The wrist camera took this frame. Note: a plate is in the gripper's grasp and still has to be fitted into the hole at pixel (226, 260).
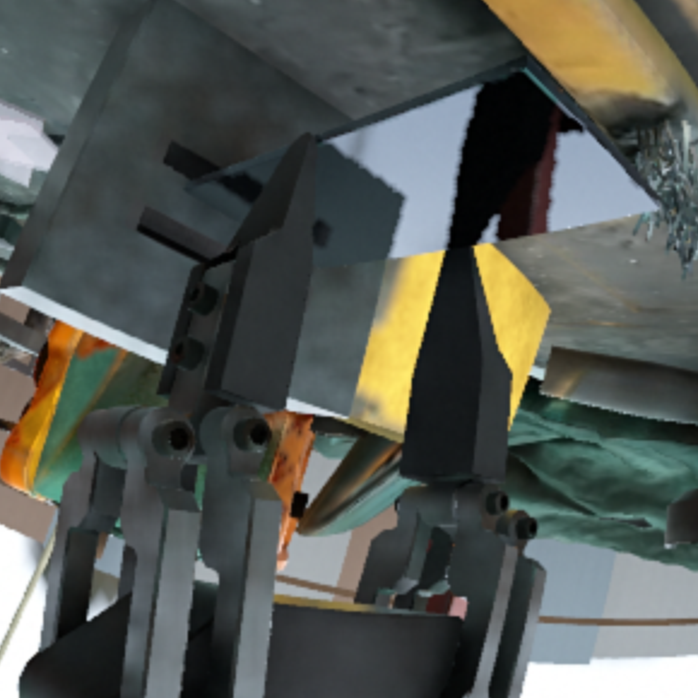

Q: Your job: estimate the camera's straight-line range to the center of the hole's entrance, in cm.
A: 18.8 cm
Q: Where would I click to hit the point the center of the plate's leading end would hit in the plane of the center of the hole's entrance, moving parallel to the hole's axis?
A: (255, 228)
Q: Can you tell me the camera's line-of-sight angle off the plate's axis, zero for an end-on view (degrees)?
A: 35°
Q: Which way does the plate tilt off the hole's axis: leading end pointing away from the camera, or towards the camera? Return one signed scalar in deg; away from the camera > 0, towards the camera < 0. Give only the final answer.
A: 0
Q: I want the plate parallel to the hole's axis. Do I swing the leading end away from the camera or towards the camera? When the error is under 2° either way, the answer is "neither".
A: neither
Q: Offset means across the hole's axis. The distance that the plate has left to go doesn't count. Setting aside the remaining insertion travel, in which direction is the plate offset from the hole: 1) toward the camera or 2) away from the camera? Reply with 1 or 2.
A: 2
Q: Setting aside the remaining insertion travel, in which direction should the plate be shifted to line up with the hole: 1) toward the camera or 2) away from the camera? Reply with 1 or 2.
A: 1
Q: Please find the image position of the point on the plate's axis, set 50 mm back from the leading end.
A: (376, 201)
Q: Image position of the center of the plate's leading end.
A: (255, 228)
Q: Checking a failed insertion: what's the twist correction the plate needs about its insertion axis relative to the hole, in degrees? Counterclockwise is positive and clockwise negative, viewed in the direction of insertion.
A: 2°
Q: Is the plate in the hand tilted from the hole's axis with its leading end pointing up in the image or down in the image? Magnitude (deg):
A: up, 1°
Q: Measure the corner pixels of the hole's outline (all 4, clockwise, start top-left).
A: (145, 204), (304, 285), (298, 308), (135, 229)
